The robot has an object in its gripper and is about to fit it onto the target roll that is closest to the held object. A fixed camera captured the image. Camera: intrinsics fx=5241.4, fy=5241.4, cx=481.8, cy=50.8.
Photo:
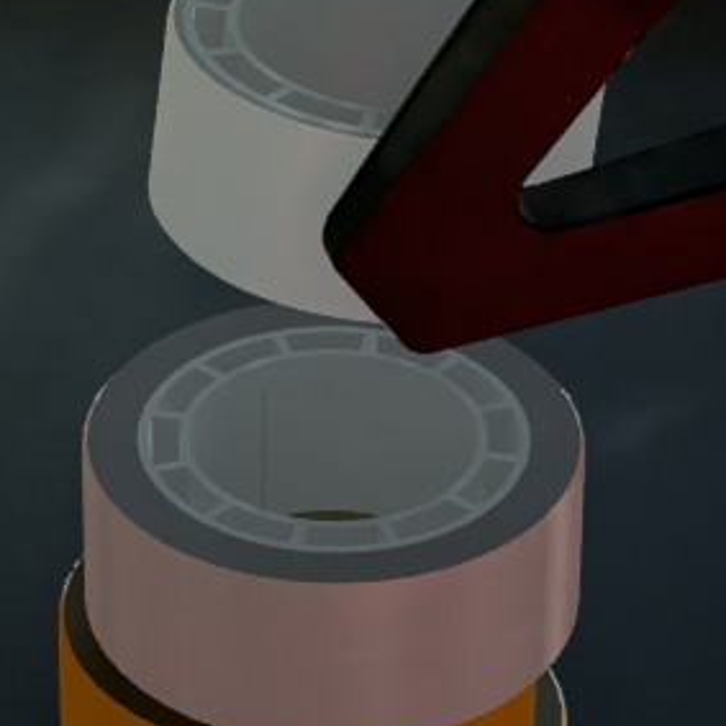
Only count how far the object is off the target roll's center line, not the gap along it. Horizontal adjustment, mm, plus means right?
-2.4 mm
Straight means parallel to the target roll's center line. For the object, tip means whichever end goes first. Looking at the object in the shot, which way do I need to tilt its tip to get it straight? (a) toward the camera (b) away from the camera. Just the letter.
b
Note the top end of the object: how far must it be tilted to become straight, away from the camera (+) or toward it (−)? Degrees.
-2°
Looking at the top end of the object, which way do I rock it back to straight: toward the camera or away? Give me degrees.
Toward the camera, 2°
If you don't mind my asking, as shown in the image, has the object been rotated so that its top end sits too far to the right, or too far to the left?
Its top end sits 6° too far to the right.
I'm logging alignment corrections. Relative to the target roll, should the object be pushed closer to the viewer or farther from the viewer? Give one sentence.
It should be pushed farther from the viewer.
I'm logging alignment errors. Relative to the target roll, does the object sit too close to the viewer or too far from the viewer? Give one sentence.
It sits too close to the viewer.
